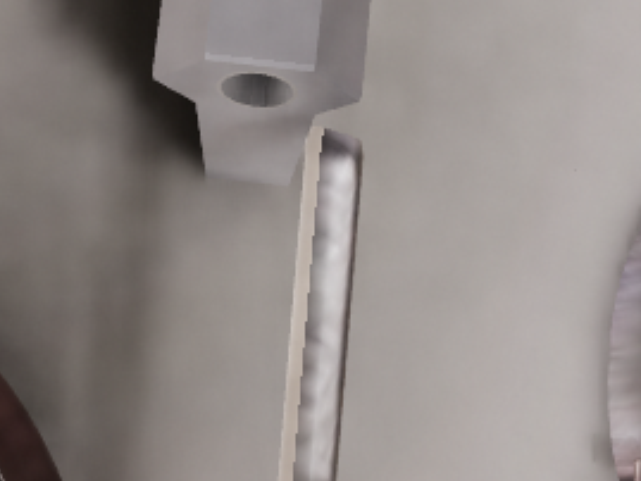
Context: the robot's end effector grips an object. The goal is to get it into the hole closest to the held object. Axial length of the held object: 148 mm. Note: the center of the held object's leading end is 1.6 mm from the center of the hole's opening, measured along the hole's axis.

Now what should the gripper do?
Tilt the object's back end 5° toward the camera, pivoting on its leading end. Move the object 8.0 mm left and 4.5 mm toward the camera. Then push it straight in.
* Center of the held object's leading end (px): (335, 126)
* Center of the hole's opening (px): (256, 90)
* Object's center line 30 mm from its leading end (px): (309, 435)
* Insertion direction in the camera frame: [0.09, -0.96, 0.27]
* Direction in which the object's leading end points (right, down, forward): [0.08, -0.98, 0.19]
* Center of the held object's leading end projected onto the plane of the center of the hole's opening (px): (336, 111)
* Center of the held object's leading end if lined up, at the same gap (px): (255, 106)
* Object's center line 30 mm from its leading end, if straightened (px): (305, 434)
